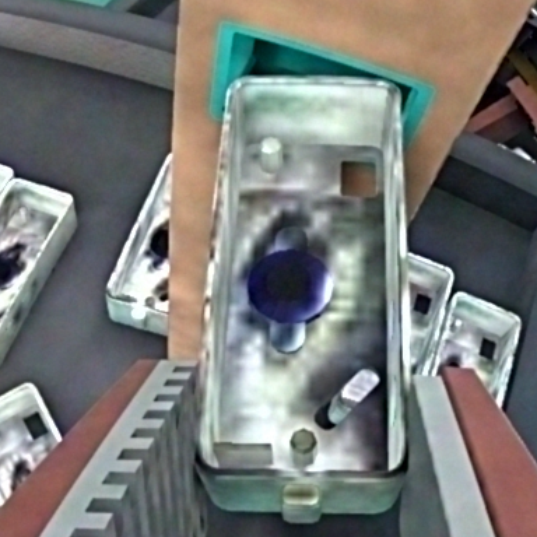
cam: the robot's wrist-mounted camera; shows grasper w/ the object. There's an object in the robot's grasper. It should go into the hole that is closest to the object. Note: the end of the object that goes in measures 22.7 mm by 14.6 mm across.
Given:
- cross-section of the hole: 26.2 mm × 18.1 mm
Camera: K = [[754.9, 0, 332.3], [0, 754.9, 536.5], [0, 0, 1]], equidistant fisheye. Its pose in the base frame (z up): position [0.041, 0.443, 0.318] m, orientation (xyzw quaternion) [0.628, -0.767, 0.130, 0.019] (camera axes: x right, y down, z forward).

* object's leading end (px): (314, 105)
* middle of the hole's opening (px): (314, 101)
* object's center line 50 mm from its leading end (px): (303, 433)
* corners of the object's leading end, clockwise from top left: (240, 69), (390, 72), (381, 139), (246, 137)
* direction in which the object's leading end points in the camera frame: [0.01, -0.98, 0.21]
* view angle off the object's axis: 45°
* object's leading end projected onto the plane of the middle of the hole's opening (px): (317, 99)
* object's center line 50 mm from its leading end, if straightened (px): (195, 416)
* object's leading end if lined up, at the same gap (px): (311, 107)
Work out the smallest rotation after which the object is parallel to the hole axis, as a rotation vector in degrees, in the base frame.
[-1, -1, -14]
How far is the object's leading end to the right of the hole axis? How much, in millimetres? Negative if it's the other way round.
0
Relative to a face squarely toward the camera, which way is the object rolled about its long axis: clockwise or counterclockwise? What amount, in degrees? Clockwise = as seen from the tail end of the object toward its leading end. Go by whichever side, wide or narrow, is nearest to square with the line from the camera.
counterclockwise, 1°
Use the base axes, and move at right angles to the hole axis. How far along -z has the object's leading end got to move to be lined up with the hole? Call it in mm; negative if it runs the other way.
1
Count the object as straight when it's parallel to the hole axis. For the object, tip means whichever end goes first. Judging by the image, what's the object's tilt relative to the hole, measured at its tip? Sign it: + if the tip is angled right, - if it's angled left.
-14°
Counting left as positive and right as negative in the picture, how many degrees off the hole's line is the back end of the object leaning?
-14°
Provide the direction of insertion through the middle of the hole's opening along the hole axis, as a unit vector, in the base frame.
[0.89, -0.46, 0.00]
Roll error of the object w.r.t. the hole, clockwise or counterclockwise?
counterclockwise
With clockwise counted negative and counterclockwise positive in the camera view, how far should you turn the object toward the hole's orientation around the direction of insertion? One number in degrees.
-10°
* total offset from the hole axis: 1 mm
